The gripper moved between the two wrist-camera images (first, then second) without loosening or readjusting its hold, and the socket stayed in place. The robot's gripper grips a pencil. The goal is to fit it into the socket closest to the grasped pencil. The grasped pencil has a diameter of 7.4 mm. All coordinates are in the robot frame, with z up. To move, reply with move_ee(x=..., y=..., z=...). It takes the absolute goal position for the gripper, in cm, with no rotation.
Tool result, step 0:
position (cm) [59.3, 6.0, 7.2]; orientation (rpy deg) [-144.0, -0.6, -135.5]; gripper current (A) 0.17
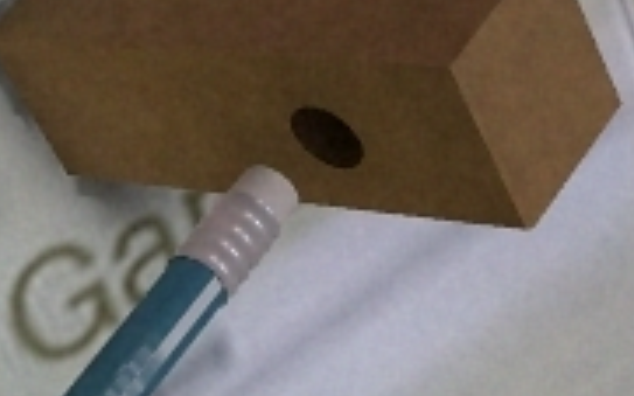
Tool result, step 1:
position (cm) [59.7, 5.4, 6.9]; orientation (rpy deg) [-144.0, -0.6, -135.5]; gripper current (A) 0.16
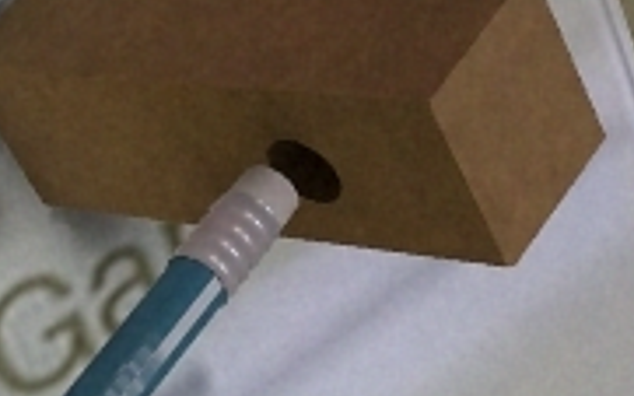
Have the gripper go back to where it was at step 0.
move_ee(x=59.3, y=6.0, z=7.2)
